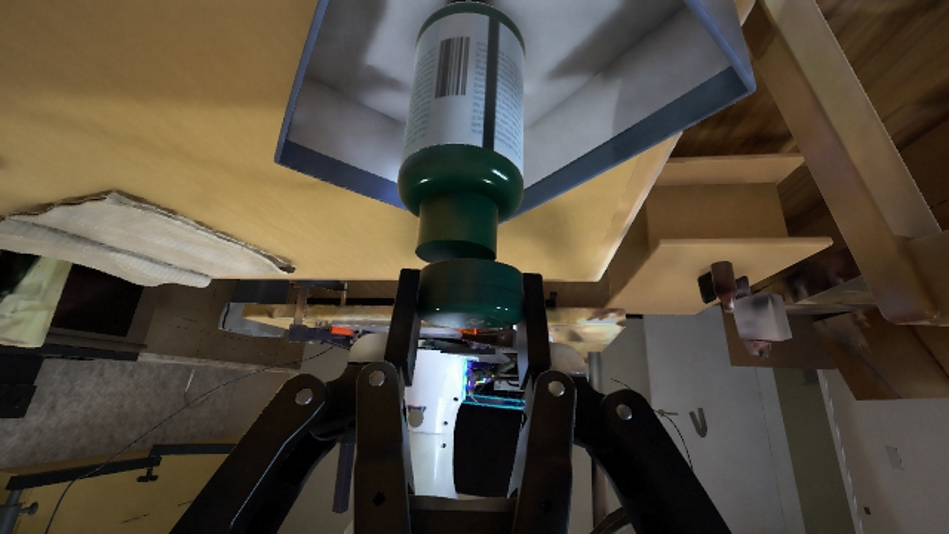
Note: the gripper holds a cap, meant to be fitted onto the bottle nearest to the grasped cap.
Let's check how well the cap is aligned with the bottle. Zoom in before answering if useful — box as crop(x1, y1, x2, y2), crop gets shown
crop(390, 210, 560, 380)
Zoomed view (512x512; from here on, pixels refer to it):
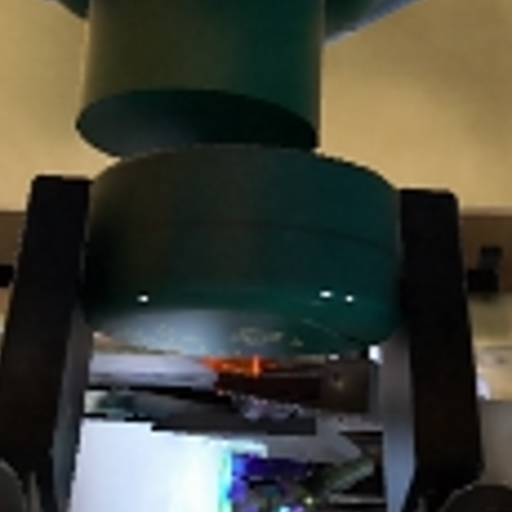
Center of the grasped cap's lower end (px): [245, 194]
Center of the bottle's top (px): [197, 136]
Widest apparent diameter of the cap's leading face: 312 px
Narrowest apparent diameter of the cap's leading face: 90 px
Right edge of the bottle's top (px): [319, 144]
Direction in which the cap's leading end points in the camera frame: [0.03, -0.95, 0.31]
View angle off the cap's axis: 73 deg
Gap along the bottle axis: 6.4 mm
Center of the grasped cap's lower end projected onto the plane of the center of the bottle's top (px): [247, 147]
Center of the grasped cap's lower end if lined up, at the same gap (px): [194, 184]
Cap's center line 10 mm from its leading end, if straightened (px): [240, 271]
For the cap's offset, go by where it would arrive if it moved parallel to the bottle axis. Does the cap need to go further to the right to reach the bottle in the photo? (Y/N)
N
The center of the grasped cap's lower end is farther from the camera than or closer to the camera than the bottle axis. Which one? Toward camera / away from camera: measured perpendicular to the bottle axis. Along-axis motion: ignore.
Farther
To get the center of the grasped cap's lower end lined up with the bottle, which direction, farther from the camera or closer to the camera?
Closer
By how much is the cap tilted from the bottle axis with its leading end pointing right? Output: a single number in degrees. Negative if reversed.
-1
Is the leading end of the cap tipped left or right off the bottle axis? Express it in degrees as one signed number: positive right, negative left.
-1
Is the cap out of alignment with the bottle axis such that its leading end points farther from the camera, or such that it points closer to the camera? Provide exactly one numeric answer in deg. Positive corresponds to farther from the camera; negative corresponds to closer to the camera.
-1
